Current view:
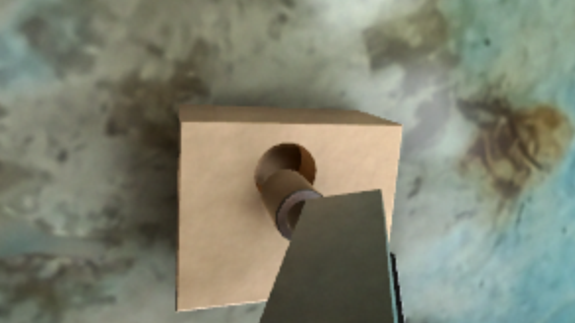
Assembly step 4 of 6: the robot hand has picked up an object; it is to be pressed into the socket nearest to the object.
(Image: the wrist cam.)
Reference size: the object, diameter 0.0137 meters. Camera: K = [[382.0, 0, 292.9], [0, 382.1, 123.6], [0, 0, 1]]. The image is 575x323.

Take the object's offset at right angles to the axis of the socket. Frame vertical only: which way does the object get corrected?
Toward the top
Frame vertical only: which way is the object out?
Toward the bottom
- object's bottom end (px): (284, 192)
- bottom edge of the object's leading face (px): (284, 215)
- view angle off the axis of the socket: 23.6 degrees
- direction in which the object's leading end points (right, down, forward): [-0.29, -0.17, 0.94]
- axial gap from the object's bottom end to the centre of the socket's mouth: 0.3 mm
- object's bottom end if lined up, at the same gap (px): (286, 174)
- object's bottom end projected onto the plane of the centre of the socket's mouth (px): (283, 192)
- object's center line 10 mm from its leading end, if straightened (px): (294, 205)
